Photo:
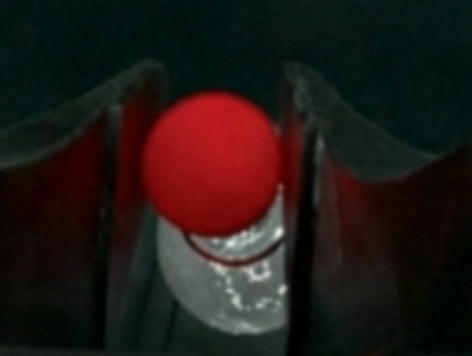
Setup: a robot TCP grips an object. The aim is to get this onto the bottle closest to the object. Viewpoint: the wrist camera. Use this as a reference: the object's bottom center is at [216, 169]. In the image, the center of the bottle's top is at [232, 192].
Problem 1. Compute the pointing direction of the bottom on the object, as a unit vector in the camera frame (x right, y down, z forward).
[0.01, 0.31, 0.95]

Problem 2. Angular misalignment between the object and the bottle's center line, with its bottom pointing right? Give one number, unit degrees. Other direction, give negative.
-1

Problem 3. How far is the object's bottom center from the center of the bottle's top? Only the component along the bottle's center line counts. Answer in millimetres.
Unclear from nearly end-on: probably 0 to 10 mm. A look from the side would settle it.

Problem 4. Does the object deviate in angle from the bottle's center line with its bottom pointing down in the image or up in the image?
up

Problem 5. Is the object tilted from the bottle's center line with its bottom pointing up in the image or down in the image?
up

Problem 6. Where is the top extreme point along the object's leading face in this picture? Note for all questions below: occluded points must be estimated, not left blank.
[218, 104]

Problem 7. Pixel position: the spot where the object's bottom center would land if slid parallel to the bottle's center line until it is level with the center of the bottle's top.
[218, 172]

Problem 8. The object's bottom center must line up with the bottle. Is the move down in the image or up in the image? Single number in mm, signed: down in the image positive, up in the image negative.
4.9

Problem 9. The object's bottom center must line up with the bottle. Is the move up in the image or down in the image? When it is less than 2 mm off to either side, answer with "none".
down

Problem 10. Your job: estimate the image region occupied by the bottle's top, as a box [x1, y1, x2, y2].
[180, 143, 283, 246]

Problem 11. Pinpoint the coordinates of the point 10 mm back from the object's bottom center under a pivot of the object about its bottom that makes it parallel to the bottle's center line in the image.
[212, 158]
